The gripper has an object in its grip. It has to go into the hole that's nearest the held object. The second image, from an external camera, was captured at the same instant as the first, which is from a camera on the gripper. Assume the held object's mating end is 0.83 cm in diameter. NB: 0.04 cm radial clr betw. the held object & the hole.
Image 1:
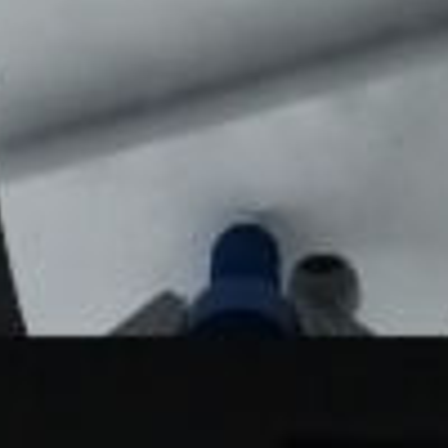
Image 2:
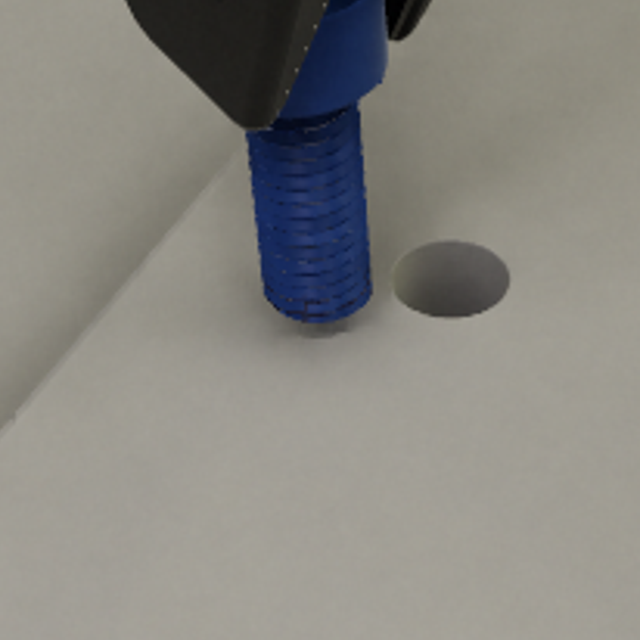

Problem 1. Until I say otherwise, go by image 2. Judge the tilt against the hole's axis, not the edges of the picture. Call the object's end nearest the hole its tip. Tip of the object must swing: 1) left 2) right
1

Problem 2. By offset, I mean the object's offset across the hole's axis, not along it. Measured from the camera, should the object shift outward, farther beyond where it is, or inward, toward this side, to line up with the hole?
Outward

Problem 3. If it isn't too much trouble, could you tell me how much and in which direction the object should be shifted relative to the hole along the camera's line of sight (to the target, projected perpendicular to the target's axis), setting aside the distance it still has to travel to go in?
4 mm away from the camera

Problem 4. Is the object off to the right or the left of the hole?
It's off to the left.

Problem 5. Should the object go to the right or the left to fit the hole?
It should go to the right.
